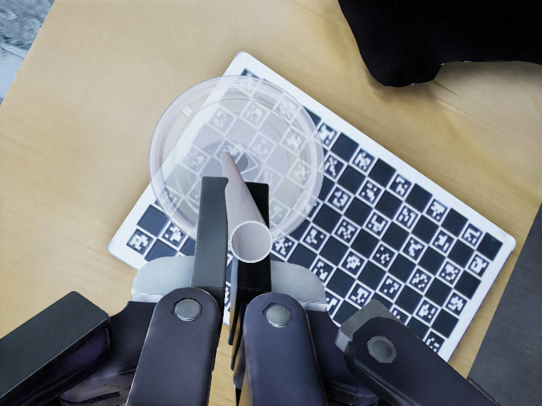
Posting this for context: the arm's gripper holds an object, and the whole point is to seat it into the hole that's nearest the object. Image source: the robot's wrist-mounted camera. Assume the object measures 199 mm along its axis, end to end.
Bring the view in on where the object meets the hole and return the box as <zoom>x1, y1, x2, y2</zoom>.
<zoom>170, 100, 270, 200</zoom>
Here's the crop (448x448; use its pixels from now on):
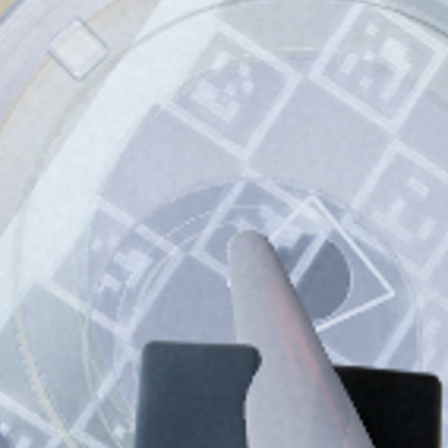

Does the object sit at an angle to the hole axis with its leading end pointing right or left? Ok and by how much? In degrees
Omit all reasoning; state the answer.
Right, 0.5 degrees

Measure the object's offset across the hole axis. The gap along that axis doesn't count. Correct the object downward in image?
Yes

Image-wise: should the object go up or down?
Down

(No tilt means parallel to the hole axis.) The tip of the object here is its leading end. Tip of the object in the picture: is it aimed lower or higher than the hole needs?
higher

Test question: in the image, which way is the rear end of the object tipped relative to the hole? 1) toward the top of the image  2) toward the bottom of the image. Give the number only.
2

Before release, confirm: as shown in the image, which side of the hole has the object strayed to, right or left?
Left

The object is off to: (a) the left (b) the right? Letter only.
a

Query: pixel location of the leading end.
[250, 252]

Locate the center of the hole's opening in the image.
[316, 269]

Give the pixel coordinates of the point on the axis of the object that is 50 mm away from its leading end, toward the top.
[259, 281]

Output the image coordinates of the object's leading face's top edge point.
[250, 228]

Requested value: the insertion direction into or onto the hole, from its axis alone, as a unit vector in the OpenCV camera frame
[-0.12, 0.01, 0.99]

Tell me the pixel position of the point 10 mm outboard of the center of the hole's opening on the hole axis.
[321, 261]

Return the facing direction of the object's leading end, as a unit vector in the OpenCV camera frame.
[-0.11, -0.16, 0.98]

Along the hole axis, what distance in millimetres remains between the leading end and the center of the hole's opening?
Hard to tell from nearly end-on: probably 0 to 23 mm. A side view would settle it.

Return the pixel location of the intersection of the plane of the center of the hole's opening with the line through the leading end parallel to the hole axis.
[250, 254]

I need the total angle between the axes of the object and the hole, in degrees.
9.8 degrees
